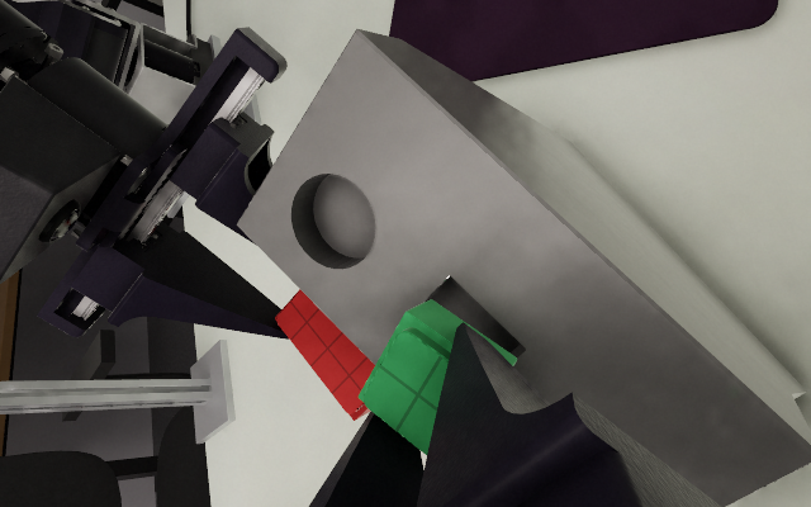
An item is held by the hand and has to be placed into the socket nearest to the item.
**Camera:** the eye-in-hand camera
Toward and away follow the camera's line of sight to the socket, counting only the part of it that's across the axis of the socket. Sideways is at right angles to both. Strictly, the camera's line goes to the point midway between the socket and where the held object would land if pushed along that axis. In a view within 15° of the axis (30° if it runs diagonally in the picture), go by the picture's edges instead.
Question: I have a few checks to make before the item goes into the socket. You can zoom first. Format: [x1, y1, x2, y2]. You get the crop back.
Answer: [360, 210, 640, 490]
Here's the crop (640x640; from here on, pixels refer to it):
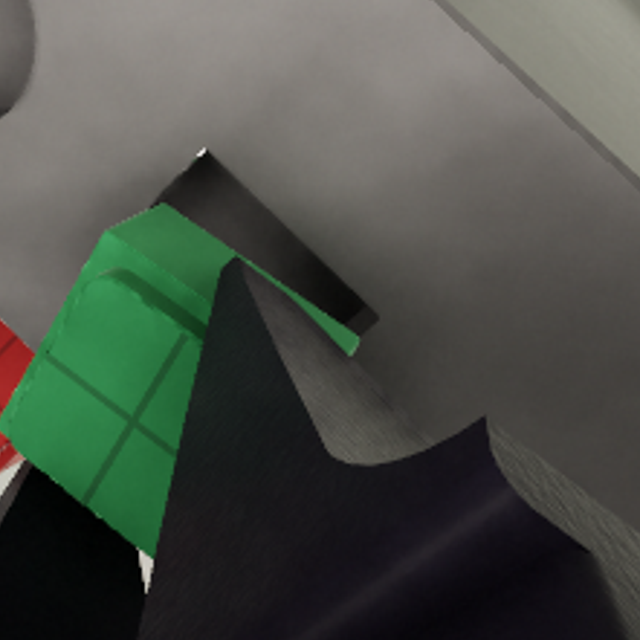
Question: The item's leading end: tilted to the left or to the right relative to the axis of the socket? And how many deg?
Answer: Right, 5.9°
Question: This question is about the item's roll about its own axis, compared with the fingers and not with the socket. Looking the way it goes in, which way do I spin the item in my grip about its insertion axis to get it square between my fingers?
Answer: Clockwise
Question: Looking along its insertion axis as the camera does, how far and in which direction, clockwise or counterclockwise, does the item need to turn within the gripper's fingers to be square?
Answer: It needs to turn 15.7° clockwise in the fingers.
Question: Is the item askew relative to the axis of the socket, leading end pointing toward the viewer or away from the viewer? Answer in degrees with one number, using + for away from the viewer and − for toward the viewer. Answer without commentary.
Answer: 8.3
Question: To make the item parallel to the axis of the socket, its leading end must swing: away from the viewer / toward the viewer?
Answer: Toward
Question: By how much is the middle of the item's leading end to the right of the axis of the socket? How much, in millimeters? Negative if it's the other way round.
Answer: 3.0
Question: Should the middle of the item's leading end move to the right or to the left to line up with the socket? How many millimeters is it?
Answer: Left, 3.0 mm
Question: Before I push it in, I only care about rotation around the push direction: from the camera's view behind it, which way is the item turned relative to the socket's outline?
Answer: Counterclockwise
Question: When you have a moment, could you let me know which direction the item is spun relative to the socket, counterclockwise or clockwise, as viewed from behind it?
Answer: Counterclockwise
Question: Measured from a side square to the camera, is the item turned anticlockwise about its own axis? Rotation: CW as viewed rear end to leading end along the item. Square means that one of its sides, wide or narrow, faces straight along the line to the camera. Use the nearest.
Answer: Yes
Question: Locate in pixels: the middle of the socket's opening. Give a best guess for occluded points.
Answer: [216, 303]
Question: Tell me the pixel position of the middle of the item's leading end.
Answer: [201, 361]
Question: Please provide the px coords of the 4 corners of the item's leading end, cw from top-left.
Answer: [161, 200], [362, 338], [241, 522], [58, 381]
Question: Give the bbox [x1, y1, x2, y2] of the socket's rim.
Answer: [68, 147, 381, 449]
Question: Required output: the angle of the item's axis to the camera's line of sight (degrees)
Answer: 26.2°
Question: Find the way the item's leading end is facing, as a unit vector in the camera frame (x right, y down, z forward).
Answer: [0.41, -0.09, 0.91]
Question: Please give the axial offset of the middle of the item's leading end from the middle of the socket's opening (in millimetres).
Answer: 14.2 mm
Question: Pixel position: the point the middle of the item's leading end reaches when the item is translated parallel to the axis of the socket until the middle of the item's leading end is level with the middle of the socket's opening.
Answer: [233, 316]
